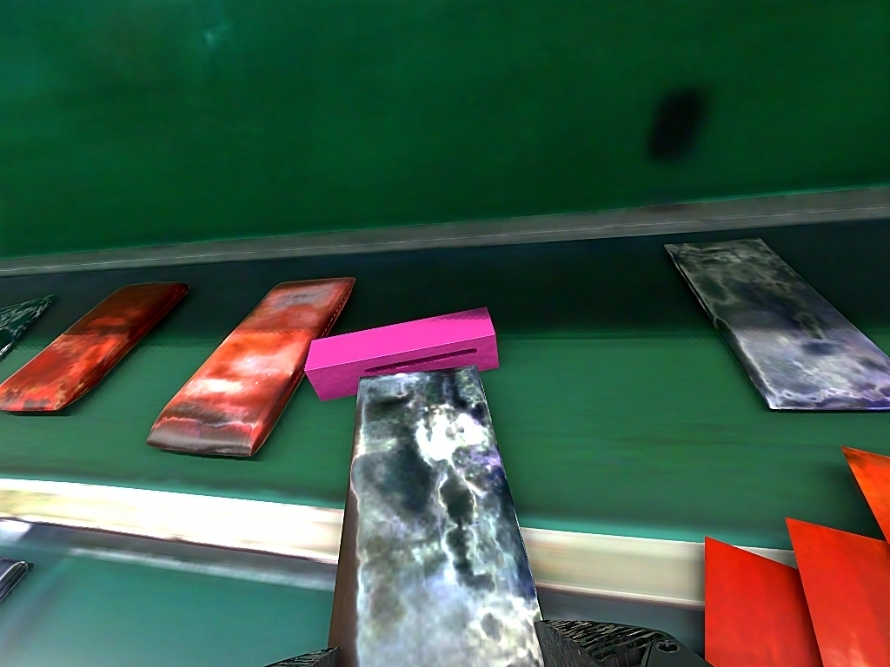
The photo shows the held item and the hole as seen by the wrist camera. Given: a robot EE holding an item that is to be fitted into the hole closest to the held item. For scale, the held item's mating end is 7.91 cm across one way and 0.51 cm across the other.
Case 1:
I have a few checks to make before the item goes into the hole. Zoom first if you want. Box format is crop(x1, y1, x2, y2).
crop(250, 177, 740, 667)
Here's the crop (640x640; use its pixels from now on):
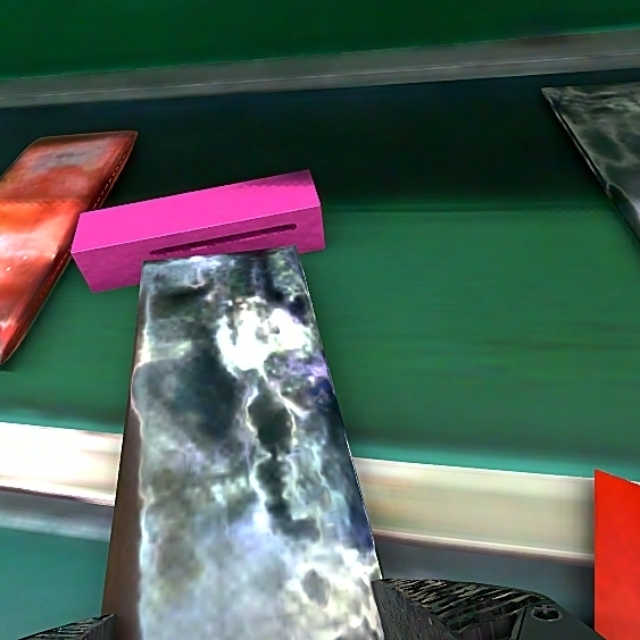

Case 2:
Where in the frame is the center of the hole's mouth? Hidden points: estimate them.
[222, 240]

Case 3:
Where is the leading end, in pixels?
[220, 253]

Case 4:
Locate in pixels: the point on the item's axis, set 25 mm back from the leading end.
[222, 288]

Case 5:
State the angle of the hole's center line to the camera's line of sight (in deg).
42.7

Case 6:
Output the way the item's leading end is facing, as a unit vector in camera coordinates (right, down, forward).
[-0.10, -0.58, 0.81]

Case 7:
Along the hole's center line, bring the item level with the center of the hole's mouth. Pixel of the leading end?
[219, 238]

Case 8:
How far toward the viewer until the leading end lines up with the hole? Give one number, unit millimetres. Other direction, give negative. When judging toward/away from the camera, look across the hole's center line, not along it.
-2

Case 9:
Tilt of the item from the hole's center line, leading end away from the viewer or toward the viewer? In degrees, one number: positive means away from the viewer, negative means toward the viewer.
3.0

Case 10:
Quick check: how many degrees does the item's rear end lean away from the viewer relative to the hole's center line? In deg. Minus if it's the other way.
-3.0

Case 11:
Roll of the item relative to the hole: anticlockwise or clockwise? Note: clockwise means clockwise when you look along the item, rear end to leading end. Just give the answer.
Clockwise

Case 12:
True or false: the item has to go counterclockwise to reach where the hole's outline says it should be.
True.
